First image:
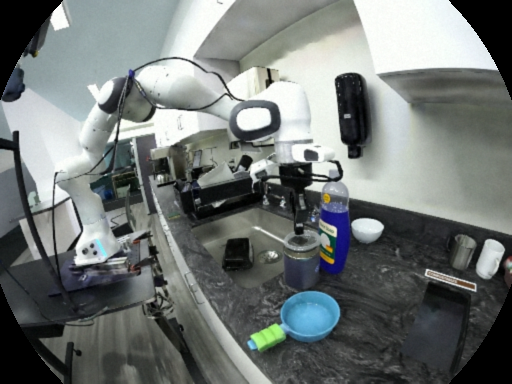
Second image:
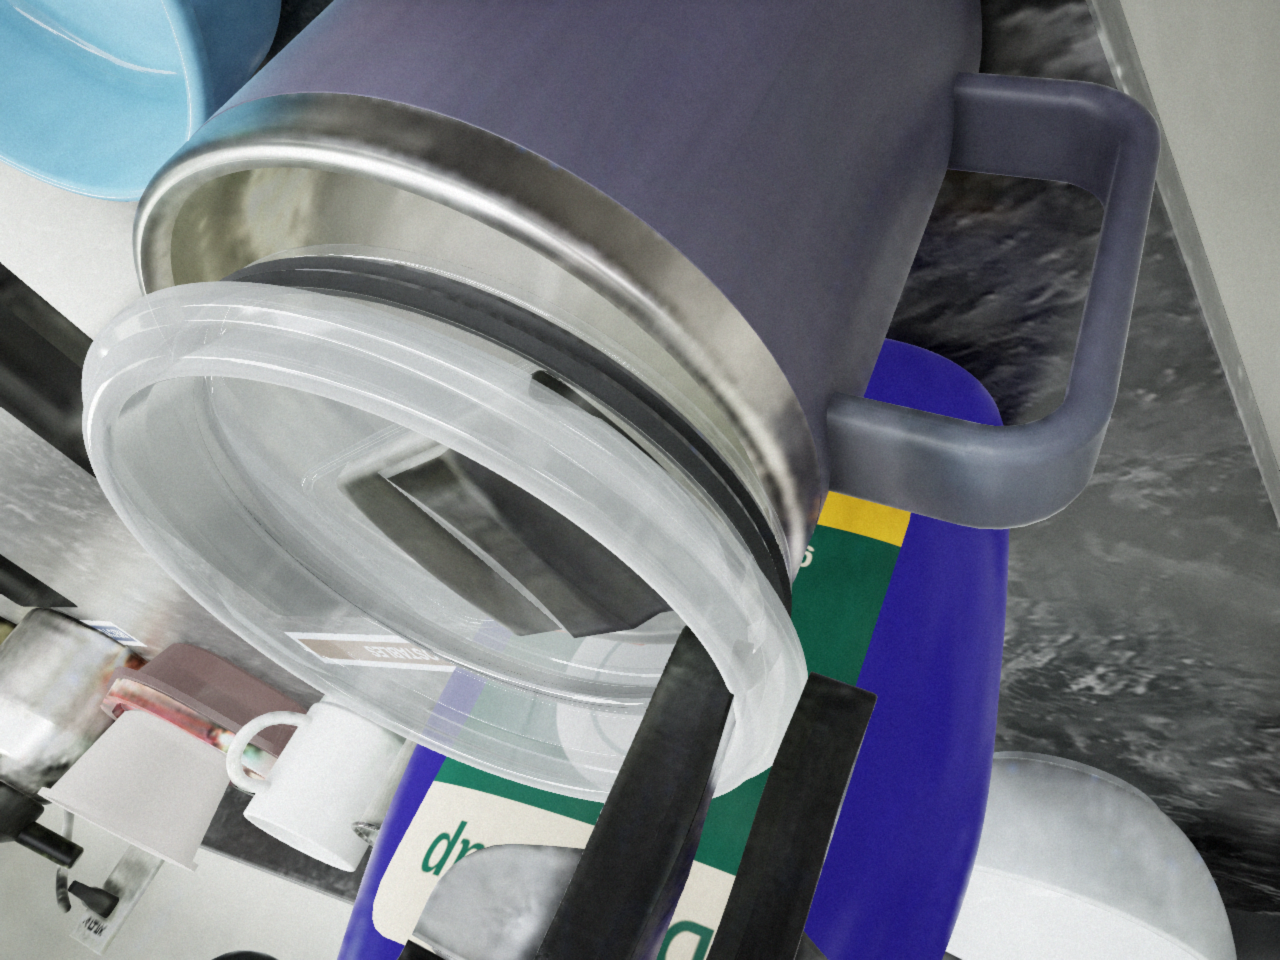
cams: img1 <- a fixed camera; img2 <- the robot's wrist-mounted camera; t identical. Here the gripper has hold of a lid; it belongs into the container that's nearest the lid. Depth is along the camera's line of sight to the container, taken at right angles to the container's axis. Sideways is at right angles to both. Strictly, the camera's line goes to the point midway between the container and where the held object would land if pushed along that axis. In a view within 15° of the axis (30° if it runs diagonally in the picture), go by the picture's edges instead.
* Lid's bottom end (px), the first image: (302, 244)
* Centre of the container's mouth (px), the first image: (301, 247)
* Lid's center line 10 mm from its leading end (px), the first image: (302, 241)
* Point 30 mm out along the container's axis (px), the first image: (301, 236)
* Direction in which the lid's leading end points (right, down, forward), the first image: [0.16, 0.96, 0.23]
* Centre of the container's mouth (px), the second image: (454, 451)
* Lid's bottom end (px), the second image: (489, 499)
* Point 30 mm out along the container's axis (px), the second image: (323, 656)
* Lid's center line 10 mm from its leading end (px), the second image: (451, 563)
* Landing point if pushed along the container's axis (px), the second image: (501, 479)
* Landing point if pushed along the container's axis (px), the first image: (302, 246)

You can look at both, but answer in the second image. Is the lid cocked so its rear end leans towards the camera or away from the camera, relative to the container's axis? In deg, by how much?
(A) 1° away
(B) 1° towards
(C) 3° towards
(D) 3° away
C
